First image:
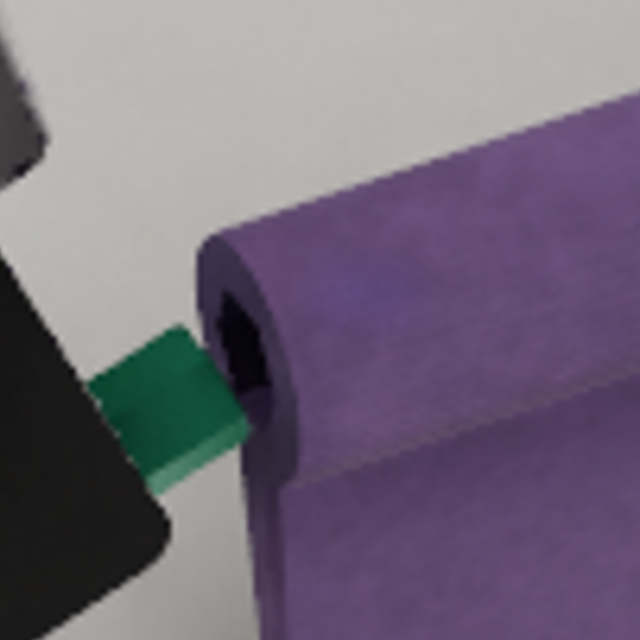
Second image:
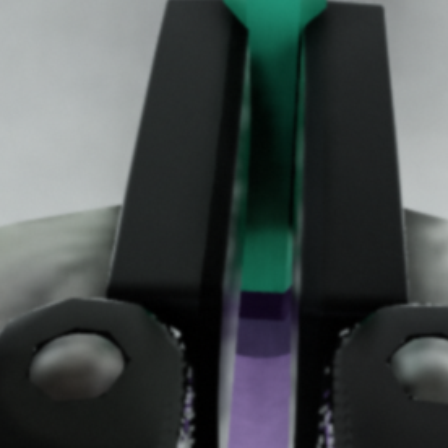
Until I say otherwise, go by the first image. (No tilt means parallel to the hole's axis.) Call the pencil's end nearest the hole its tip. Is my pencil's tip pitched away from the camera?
No.
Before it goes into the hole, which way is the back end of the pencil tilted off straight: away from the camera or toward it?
The back end is tilted 11° away from the camera.
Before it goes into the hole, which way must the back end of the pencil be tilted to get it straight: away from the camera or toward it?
The back end must be tilted 11° toward the camera.
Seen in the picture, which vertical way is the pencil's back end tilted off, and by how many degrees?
Down, 15°
